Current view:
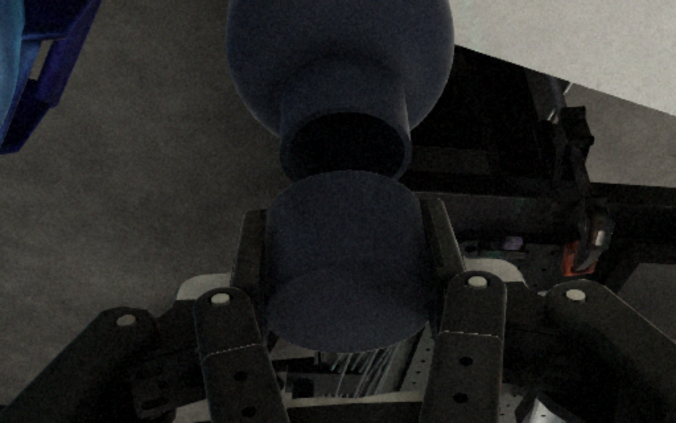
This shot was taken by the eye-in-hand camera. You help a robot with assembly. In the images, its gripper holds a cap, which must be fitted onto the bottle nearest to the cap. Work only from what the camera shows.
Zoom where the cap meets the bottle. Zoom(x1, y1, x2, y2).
zoom(200, 93, 530, 423)
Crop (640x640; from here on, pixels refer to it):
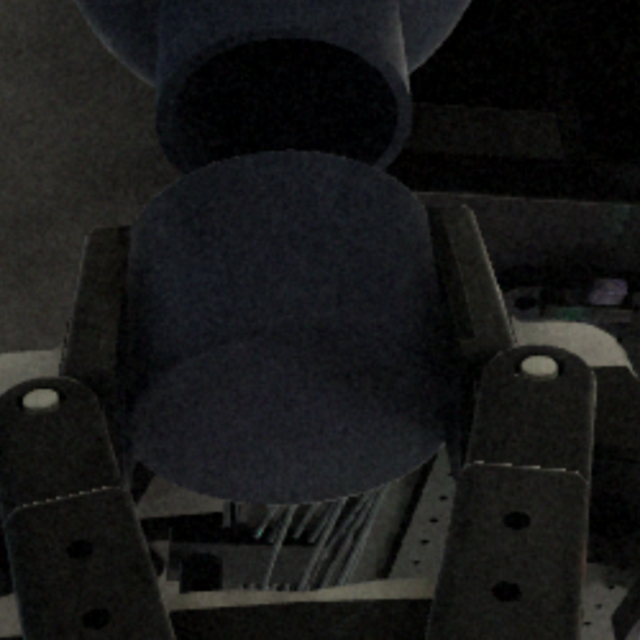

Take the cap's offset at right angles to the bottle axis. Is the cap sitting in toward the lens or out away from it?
out

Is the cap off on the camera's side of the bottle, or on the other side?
the other side

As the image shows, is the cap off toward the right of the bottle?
No

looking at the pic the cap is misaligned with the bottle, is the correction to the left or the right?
to the right

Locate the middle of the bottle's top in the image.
(284, 123)

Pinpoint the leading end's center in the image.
(280, 250)

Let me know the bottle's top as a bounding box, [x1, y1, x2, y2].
[154, 26, 410, 207]

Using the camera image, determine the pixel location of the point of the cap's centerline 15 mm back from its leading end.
(286, 340)

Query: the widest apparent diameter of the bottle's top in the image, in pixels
256 px

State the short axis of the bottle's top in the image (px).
180 px

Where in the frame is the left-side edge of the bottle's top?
(155, 129)

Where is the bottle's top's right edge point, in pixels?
(413, 116)

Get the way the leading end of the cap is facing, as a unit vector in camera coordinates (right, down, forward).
[-0.05, -0.77, 0.63]

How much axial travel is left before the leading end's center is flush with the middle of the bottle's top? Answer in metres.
0.0178 m

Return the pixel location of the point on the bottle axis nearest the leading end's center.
(289, 218)

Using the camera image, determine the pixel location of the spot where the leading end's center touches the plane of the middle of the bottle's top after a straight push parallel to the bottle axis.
(275, 156)

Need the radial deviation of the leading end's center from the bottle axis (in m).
0.0069 m
